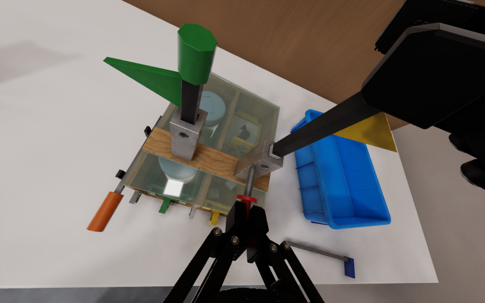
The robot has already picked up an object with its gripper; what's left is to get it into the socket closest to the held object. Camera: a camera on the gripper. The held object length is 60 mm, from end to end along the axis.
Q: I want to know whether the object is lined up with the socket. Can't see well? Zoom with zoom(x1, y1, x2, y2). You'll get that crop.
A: zoom(200, 110, 300, 210)
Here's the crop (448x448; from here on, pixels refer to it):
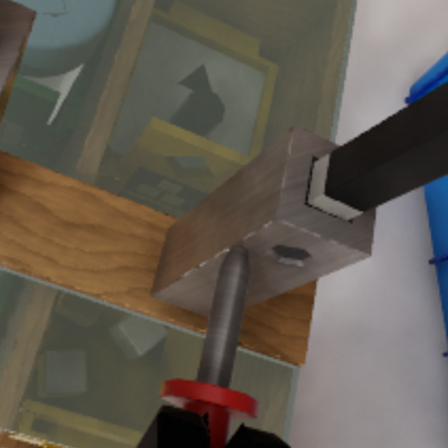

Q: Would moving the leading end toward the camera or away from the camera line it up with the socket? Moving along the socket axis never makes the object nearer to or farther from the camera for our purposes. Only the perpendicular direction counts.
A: Away

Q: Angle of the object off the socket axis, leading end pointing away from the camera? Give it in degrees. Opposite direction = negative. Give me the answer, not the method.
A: -2.6

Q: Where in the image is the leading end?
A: (239, 247)

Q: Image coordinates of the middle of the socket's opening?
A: (290, 255)

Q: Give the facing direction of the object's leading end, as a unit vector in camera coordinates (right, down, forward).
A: [0.21, -0.89, 0.40]

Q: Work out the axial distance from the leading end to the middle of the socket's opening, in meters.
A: 0.0014 m

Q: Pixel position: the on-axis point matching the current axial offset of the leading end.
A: (289, 262)

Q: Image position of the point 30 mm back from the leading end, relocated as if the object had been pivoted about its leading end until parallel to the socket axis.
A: (206, 406)

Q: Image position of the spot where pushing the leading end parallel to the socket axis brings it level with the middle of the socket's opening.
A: (241, 241)
